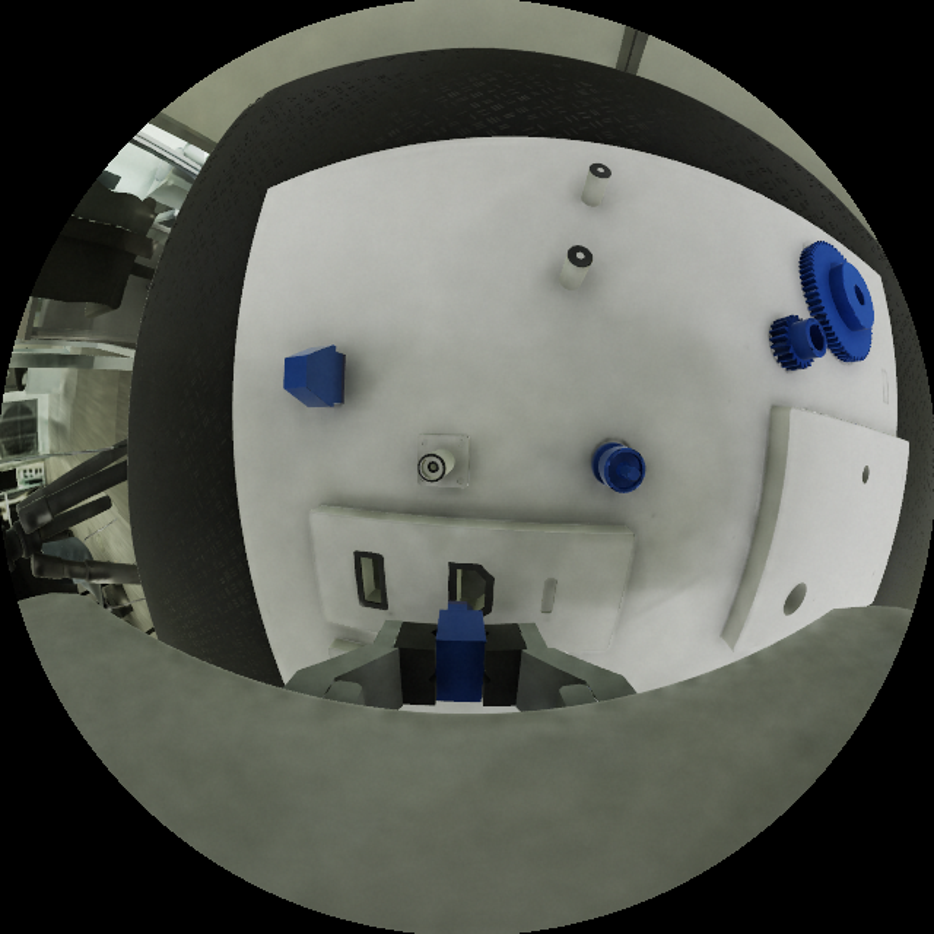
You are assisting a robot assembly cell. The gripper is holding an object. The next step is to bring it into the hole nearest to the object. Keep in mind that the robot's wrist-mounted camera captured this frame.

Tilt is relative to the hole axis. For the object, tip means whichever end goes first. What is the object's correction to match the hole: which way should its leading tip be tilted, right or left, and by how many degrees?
Right, 8 degrees

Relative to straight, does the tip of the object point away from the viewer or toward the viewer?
away

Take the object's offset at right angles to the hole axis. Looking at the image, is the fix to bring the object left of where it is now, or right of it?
The fix is to bring it right.

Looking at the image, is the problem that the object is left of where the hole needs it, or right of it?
It's left of it.

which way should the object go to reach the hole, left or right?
right

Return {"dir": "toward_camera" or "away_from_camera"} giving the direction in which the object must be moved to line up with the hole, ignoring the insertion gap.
{"dir": "toward_camera"}

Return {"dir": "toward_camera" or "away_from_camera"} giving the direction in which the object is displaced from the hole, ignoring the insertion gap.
{"dir": "away_from_camera"}
